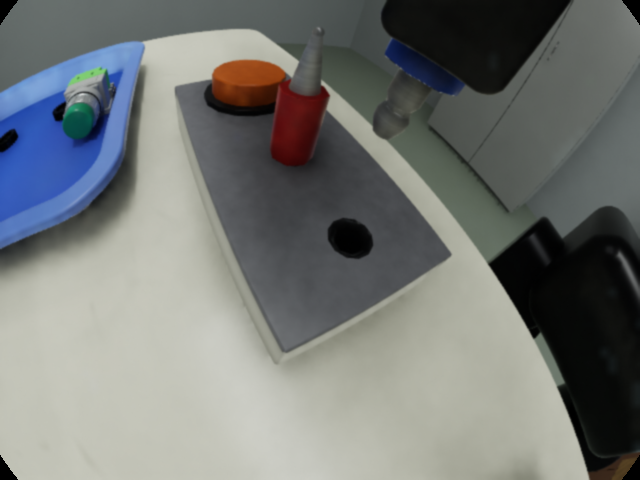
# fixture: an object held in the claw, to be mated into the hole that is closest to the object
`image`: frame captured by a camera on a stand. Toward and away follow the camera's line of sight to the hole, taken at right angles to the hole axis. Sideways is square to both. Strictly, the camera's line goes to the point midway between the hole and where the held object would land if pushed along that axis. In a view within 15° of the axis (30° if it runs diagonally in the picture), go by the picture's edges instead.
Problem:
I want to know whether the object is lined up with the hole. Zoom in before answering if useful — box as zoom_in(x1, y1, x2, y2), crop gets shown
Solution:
zoom_in(160, 0, 510, 350)
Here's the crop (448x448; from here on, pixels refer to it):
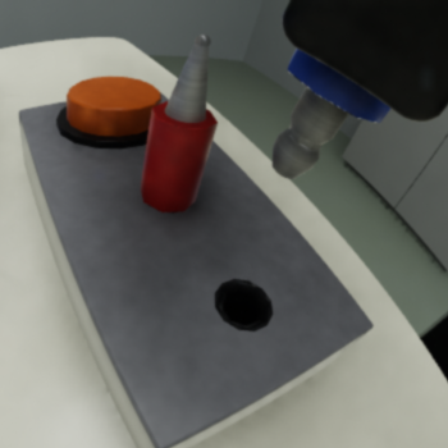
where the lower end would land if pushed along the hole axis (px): (230, 283)
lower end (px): (283, 170)
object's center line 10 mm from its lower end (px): (310, 128)

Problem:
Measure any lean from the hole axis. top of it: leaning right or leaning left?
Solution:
right

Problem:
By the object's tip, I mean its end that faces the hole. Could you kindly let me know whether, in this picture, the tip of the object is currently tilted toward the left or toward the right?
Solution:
The tip is tilted toward the left.

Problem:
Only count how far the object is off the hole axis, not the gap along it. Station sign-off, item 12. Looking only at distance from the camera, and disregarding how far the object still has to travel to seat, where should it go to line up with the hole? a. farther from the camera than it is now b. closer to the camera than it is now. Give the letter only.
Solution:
b

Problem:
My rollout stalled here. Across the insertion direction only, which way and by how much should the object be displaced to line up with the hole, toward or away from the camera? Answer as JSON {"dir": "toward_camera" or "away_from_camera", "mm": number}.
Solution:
{"dir": "toward_camera", "mm": 3.8}

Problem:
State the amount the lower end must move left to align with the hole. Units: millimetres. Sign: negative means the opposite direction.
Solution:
-5.5

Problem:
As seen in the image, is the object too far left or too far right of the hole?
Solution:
Too far left
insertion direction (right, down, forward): [-0.23, 0.54, 0.81]
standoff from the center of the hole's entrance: 35.0 mm
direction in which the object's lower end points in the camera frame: [-0.31, 0.48, 0.82]
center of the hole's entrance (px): (244, 304)

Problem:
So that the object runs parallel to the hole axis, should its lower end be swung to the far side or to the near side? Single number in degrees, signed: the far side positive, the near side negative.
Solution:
0
